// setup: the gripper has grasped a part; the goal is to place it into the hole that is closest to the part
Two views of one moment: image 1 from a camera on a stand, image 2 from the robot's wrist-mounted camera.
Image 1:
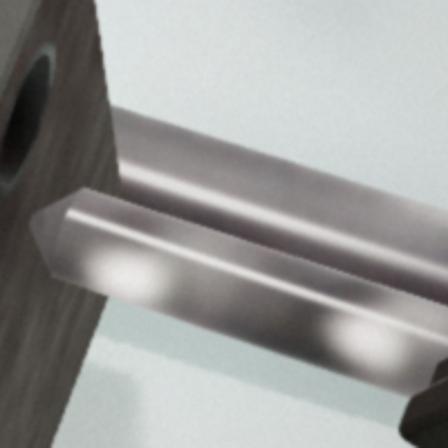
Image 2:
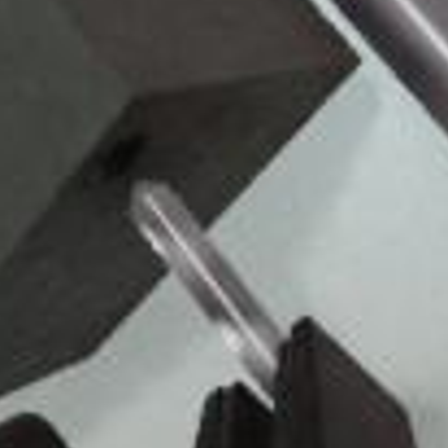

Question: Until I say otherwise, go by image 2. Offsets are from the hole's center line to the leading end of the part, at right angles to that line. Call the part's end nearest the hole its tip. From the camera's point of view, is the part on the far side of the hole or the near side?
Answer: The far side
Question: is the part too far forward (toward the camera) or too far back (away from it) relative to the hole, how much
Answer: too far back, 9.7 mm
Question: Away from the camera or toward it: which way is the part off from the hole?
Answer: away
